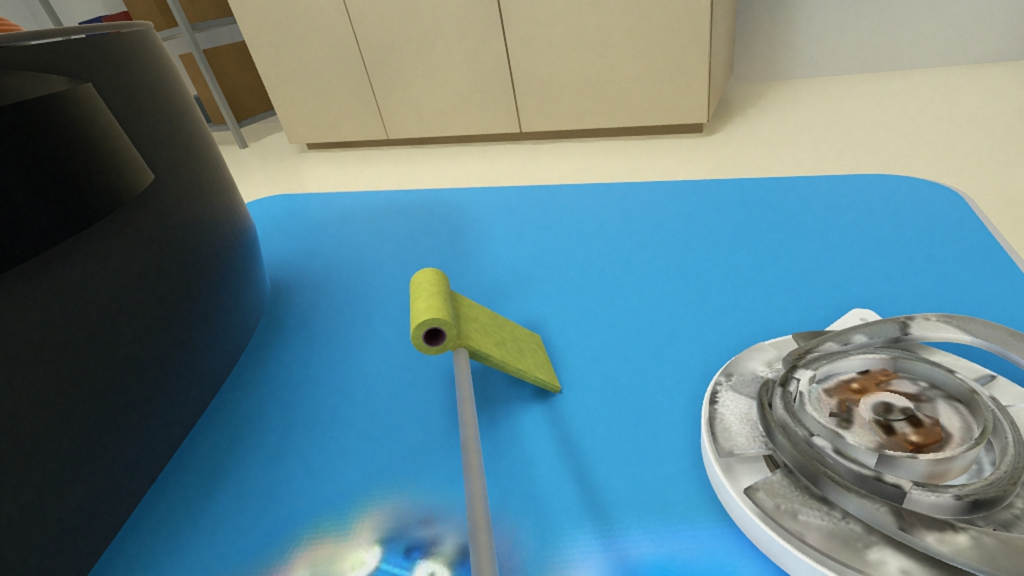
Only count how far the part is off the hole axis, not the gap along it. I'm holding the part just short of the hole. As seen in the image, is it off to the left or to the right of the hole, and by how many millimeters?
To the right, 9.1 mm
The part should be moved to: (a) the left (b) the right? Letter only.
a
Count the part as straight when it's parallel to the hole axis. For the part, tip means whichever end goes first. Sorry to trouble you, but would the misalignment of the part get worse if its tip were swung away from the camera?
Yes
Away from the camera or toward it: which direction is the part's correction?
Toward the camera.
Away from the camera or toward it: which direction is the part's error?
Away from the camera.
